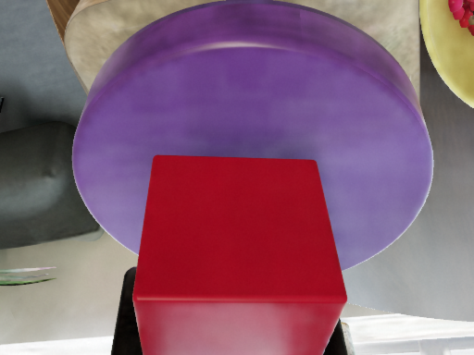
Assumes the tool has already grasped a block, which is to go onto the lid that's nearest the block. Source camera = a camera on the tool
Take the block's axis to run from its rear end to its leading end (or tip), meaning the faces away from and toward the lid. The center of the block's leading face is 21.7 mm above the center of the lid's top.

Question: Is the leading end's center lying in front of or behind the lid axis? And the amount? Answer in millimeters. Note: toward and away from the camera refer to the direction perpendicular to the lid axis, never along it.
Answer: in front, 7.4 mm
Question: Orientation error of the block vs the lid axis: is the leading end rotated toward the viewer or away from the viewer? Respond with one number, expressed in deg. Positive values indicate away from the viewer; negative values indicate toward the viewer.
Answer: 3
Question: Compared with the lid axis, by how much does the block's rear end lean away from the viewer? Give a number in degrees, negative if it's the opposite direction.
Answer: -3
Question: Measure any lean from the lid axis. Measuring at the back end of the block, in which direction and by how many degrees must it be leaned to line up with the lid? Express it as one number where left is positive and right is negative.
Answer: +4°
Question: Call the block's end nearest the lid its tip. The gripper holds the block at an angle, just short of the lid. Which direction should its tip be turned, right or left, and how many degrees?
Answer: Right, 4 degrees
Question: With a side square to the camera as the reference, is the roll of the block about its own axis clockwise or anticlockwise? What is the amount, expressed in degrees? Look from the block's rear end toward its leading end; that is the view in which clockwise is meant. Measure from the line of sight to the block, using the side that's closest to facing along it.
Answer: clockwise, 4°
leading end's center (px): (227, 254)
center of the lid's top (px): (250, 200)
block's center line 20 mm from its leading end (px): (229, 340)
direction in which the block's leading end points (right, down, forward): [-0.03, -0.71, 0.71]
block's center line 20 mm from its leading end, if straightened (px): (222, 342)
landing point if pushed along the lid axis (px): (231, 180)
